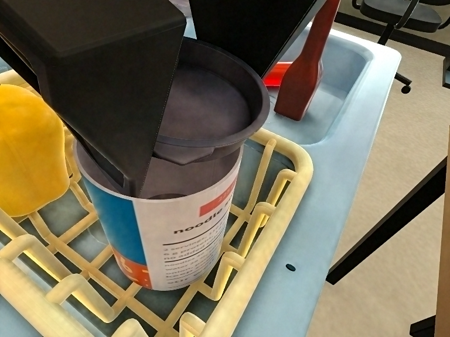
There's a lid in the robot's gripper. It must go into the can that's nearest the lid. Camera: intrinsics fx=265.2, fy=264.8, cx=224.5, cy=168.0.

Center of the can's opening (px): [163, 135]
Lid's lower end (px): [181, 105]
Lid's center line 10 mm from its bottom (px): [184, 84]
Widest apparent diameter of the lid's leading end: 153 px
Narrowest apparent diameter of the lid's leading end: 96 px
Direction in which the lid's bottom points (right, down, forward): [-0.23, 0.61, 0.75]
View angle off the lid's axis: 52°
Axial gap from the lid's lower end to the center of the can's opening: 5.9 mm
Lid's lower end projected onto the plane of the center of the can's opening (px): [181, 117]

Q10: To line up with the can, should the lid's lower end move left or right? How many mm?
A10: Left, 7.2 mm

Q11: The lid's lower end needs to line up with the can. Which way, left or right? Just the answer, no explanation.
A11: Left

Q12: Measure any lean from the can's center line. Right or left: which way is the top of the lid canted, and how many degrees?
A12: Right, 6 degrees

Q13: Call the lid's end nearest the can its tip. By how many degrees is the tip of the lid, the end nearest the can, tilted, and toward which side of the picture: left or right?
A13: 6° to the left

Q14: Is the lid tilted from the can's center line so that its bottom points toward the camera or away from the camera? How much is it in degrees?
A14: Away, 4°

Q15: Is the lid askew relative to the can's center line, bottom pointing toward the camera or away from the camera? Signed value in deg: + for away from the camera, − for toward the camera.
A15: 4

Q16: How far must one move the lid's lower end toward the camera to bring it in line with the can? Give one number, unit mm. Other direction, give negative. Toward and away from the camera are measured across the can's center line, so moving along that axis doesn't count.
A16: 11.5

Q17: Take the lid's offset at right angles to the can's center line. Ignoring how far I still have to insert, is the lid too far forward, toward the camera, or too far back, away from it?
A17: It's too far back.
